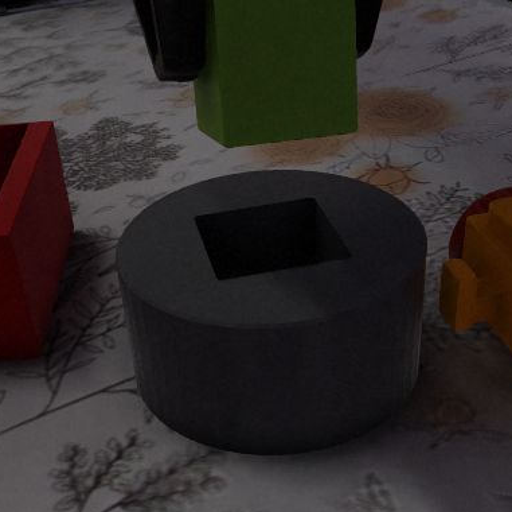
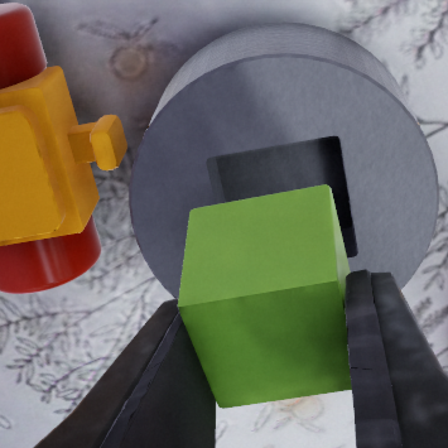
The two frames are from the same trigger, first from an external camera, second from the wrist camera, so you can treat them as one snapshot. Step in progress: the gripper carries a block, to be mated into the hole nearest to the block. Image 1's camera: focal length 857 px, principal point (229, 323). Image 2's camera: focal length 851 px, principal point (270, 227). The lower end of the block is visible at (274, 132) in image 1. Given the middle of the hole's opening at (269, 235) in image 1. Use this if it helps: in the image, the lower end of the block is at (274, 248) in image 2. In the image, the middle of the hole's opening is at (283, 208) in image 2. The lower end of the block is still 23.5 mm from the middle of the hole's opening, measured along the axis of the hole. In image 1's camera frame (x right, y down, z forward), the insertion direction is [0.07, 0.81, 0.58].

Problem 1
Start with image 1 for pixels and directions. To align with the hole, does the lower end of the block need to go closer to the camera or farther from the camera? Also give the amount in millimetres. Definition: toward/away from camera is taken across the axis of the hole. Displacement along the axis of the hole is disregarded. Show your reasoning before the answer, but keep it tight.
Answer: Image 1: leading end at (274, 132), hole at (269, 235)
Image 2: leading end at (274, 248), hole at (283, 208)
Let g be the gap along the axis, d the offset away from image 1's camera, and s the offset to the right in image 1
s ≈ 1.9 mm
In image 1 it looks 19.4 mm out along the axis: 0.87 g + 0.49 d = 19.4
In image 2 it looks 7.3 mm out along the axis: 0.39 g + 0.92 d - 0.05 s = 7.3
Solving: g = 23.3 mm, d = -1.9 mm
So: farther, 1.9 mm
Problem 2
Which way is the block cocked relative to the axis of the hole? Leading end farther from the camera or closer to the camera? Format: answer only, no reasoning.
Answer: closer
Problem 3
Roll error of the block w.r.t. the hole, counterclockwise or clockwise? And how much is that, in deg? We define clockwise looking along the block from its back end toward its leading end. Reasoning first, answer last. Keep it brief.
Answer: Across its leading end, its midline runs from (209, 139) to (336, 124)
Matched to the hole, that would run from (209, 139) to (337, 125)
So it's rolled about 2° counterclockwise
So: counterclockwise, 2°
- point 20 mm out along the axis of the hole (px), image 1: (264, 145)
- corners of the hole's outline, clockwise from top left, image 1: (193, 216), (313, 196), (353, 257), (217, 280)
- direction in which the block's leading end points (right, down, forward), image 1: [0.08, 0.93, 0.36]
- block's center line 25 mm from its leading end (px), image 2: (274, 350)
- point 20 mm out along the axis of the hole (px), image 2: (284, 250)
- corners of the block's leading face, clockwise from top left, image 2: (188, 207), (329, 181), (354, 287), (225, 308)
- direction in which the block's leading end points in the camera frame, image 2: [0.00, -0.62, 0.78]
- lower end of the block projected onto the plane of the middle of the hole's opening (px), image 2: (275, 198)
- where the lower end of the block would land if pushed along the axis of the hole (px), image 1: (278, 240)
